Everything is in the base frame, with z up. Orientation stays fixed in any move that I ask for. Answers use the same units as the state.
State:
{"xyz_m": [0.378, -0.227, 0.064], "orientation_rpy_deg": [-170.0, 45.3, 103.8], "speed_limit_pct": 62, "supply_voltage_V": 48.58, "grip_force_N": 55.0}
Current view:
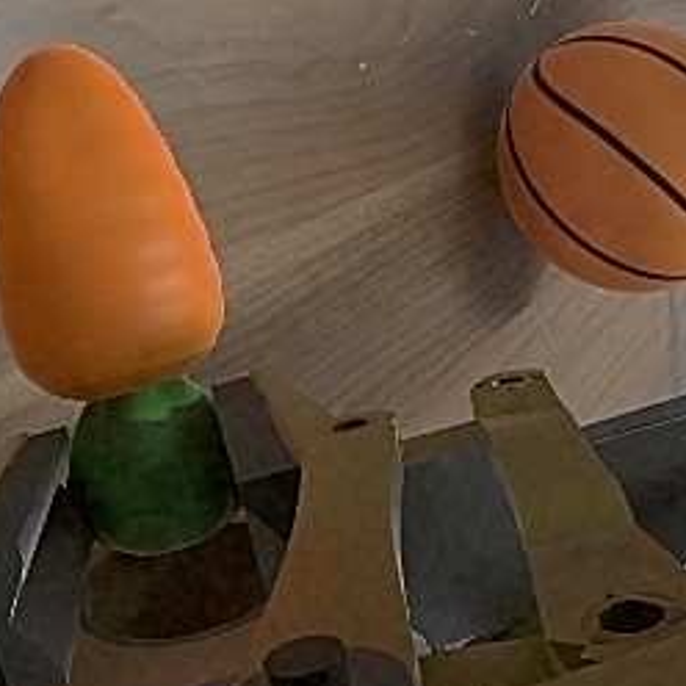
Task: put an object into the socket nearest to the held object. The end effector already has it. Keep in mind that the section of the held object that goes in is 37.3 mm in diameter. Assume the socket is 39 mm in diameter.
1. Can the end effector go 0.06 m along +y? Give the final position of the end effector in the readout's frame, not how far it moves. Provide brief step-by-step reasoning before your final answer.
Now at [0.378, -0.227, 0.064]
Move by [0.000, 0.060, 0.000]
x: 0.378 + 0.000 = 0.378
y: -0.227 + 0.060 = -0.167
z: 0.064 + 0.000 = 0.064
So: [0.378, -0.167, 0.064]
